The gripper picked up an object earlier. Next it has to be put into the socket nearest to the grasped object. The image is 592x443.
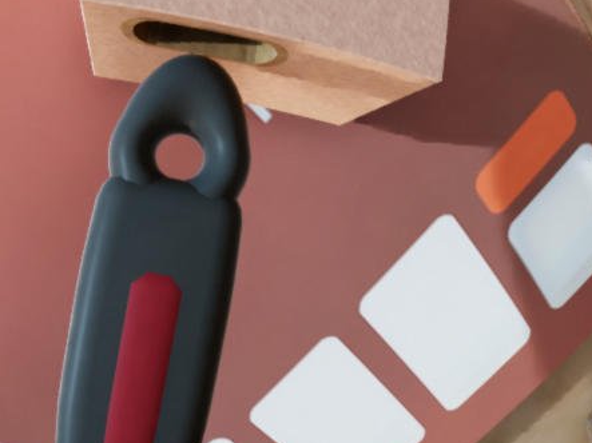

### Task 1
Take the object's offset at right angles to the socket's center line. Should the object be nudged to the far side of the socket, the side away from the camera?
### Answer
No
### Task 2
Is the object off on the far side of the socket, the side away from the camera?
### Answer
Yes
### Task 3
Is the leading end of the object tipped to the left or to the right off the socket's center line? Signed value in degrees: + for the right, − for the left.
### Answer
0
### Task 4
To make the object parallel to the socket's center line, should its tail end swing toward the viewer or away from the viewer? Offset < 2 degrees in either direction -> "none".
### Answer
Away
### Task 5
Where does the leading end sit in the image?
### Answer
(199, 55)
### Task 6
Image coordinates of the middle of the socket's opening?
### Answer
(204, 42)
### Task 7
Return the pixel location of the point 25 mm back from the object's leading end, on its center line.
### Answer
(176, 178)
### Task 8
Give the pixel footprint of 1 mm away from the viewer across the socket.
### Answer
1.6
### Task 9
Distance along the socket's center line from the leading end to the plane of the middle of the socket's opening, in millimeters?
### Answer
2.3 mm
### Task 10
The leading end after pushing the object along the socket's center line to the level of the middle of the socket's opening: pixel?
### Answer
(201, 45)
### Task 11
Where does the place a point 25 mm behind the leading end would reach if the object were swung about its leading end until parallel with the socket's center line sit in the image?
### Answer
(177, 179)
